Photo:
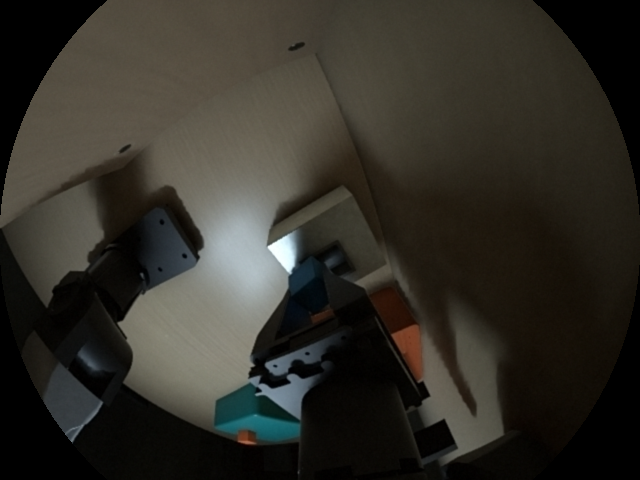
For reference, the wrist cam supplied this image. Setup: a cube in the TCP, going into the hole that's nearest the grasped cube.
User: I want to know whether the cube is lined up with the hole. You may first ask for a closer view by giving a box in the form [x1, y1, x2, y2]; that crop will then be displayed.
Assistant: [250, 220, 400, 370]
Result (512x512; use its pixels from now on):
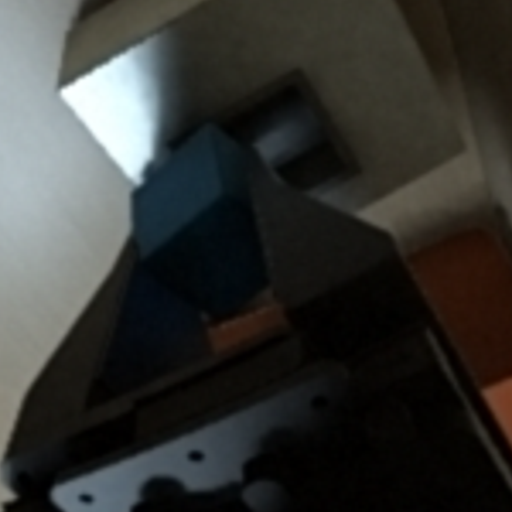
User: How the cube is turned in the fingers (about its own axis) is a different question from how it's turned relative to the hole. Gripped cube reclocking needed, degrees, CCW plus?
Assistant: -14°
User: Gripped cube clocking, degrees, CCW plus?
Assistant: +14°
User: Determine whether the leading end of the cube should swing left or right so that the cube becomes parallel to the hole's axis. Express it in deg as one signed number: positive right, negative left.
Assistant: 0
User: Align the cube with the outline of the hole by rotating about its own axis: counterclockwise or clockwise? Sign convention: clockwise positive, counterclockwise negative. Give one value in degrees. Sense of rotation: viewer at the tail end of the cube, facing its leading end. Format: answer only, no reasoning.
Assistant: 14
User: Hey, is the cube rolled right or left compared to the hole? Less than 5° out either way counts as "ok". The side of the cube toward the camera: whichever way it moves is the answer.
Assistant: Left
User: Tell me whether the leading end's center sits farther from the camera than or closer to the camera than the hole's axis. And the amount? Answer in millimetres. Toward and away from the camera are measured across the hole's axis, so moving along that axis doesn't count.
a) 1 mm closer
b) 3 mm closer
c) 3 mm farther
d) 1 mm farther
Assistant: c
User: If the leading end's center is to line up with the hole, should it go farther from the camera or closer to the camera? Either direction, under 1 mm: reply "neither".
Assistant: Closer
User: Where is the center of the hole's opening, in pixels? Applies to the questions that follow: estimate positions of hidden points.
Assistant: (267, 158)
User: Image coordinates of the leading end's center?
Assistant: (208, 187)
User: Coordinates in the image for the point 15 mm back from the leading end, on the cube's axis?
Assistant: (214, 224)
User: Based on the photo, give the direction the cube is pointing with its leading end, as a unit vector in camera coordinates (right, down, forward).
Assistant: [-0.14, -0.46, 0.87]
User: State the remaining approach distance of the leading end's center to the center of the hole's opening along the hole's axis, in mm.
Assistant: 3 mm
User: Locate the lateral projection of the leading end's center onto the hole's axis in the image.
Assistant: (269, 164)
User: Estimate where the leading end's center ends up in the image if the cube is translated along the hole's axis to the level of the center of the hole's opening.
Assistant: (207, 181)
